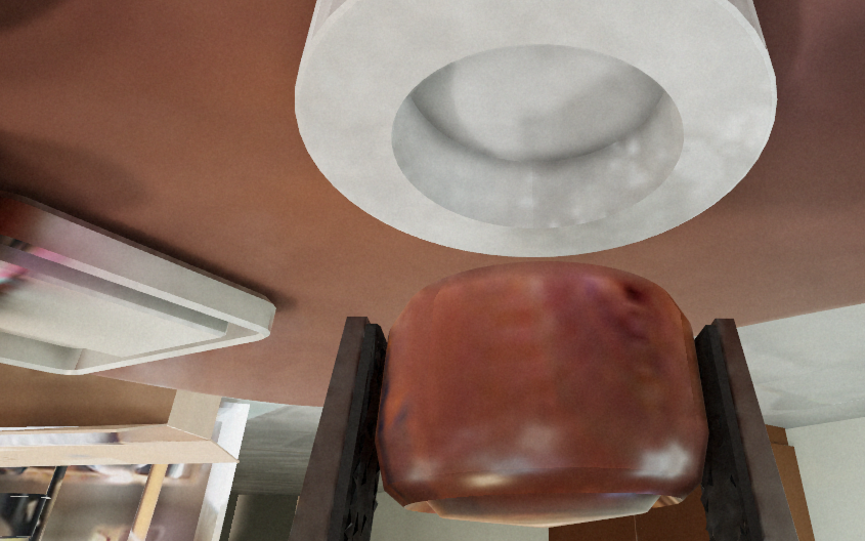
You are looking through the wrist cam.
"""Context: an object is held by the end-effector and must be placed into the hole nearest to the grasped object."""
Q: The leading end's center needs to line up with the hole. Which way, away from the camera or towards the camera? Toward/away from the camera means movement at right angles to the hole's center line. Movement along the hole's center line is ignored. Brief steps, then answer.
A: Leading end at [541, 323], hole at [538, 157]
Gap along the axis ≈ 40.9 mm
Pushed straight in, it lands at [538, 179]
Its miss has a component of 22.1 px away from the camera
Scale that way ≈ 2.26 px/mm
Offset = 22.1 / 2.26 = 9.8 mm
Final answer: Towards
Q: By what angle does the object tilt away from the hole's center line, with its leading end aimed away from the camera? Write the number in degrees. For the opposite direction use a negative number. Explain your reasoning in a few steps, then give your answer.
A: If it were straight, the object would be seen about 70° from end-on
It's seen about 69° from end-on
Its rear end leans 70 - 69 = 1° towards the camera, so its leading end points away from the camera
Final answer: 1
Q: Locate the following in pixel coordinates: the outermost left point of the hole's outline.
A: [395, 159]
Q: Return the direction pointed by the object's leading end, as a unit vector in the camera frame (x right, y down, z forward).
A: [-0.02, -0.87, 0.50]
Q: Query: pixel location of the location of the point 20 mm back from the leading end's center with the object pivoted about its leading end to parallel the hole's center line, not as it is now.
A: [542, 410]
